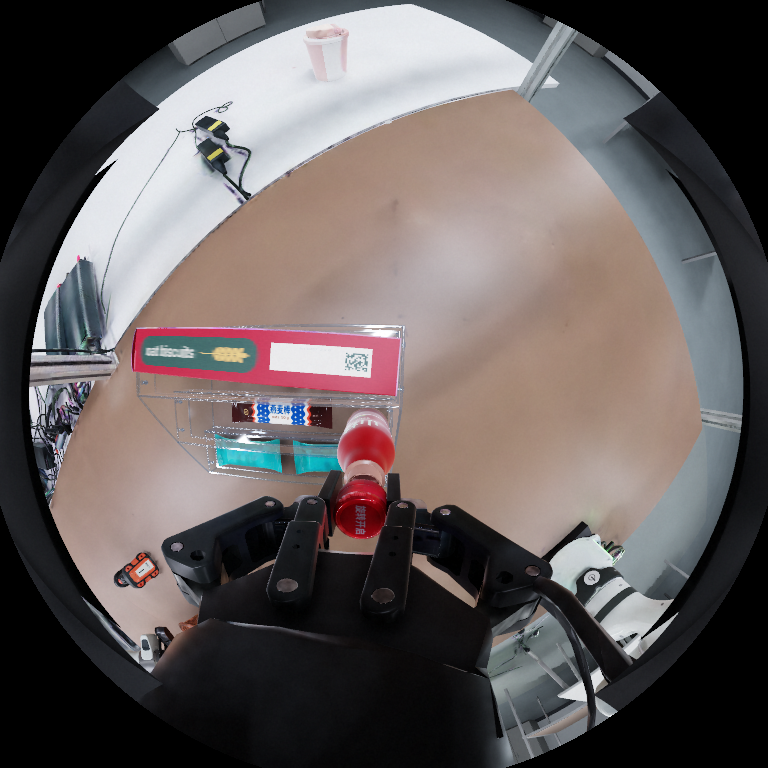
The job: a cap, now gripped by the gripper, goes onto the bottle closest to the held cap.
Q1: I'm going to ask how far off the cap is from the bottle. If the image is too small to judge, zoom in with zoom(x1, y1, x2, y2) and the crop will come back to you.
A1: zoom(300, 430, 410, 540)
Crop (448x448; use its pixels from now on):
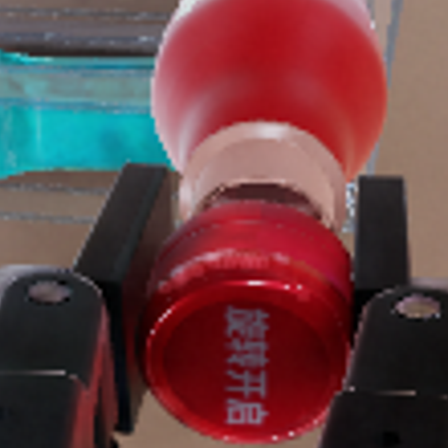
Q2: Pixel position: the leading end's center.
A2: (256, 288)
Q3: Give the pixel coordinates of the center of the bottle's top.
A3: (260, 245)
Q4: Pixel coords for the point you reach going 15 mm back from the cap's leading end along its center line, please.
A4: (248, 349)
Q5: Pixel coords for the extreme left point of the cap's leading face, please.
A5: (152, 277)
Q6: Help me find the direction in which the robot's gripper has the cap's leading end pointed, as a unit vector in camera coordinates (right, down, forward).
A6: [-0.01, -0.12, 0.99]
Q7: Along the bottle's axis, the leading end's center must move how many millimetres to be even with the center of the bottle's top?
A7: 23.0 mm
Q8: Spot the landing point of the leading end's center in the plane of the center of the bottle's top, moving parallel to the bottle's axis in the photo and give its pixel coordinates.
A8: (261, 219)
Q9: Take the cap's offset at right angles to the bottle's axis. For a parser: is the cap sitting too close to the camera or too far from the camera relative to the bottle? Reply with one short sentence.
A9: It is too close to the camera.
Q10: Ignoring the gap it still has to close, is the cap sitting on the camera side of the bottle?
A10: Yes
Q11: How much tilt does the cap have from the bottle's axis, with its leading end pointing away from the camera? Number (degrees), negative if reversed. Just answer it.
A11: -3
